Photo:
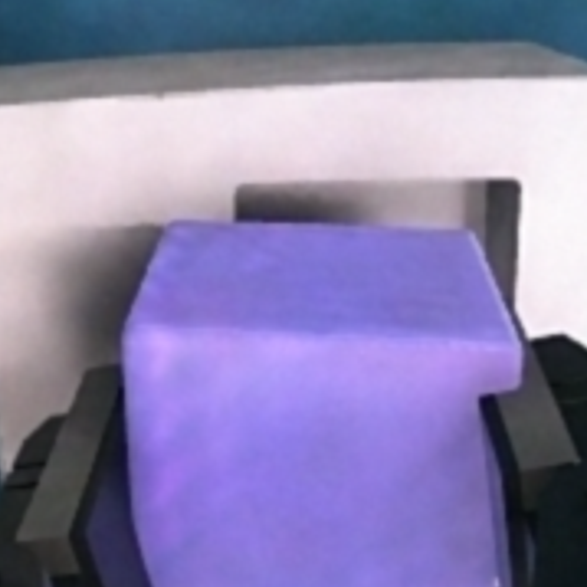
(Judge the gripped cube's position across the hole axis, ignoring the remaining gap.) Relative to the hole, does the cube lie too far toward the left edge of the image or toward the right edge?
It lies too far toward the left edge.

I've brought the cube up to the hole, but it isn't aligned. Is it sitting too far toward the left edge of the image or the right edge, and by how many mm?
The left edge, 9.5 mm

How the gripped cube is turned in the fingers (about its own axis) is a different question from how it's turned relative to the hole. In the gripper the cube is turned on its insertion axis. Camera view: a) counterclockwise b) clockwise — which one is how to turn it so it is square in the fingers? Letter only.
a

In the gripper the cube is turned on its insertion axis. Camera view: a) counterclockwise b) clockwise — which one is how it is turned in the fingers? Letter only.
b

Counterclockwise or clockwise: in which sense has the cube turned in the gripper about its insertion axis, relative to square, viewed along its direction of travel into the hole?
Clockwise

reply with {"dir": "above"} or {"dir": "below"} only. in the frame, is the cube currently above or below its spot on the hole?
{"dir": "below"}

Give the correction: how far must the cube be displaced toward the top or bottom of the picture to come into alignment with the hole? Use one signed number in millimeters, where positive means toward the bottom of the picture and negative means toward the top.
-2.6 mm

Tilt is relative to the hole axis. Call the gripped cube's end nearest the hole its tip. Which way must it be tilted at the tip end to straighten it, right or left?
left

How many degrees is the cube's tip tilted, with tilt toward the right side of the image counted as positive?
13°

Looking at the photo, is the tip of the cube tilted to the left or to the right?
To the right.
